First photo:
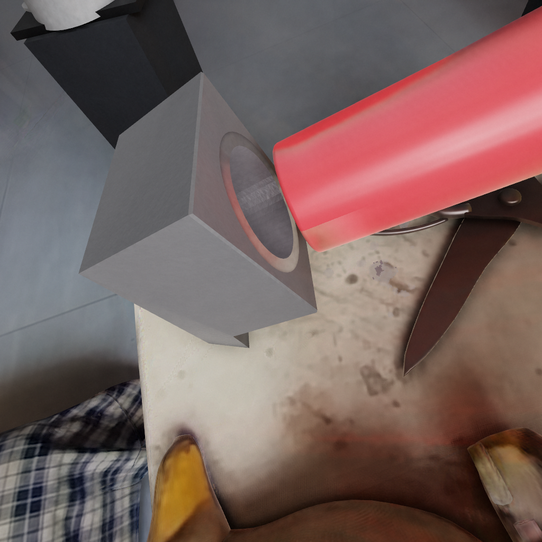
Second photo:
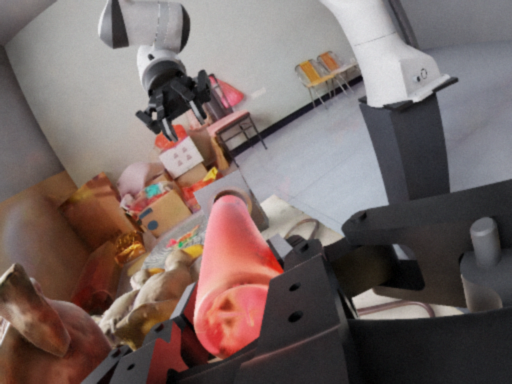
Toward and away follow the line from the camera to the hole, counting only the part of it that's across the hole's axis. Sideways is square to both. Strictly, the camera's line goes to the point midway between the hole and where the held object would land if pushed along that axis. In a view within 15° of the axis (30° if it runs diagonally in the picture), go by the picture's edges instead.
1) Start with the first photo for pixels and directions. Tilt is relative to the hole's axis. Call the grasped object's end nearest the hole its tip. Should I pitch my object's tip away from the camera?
Yes.

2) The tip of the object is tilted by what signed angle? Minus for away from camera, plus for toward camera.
+4.2°

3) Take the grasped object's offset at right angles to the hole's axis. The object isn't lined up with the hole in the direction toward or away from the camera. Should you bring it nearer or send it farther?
Nearer

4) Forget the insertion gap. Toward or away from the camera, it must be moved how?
Toward the camera

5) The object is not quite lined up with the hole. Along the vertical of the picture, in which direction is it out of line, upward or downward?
Downward

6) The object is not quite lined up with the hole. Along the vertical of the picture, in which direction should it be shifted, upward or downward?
Upward

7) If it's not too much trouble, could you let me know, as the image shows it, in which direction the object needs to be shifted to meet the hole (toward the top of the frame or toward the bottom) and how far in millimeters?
Toward the top of the frame, 4 mm
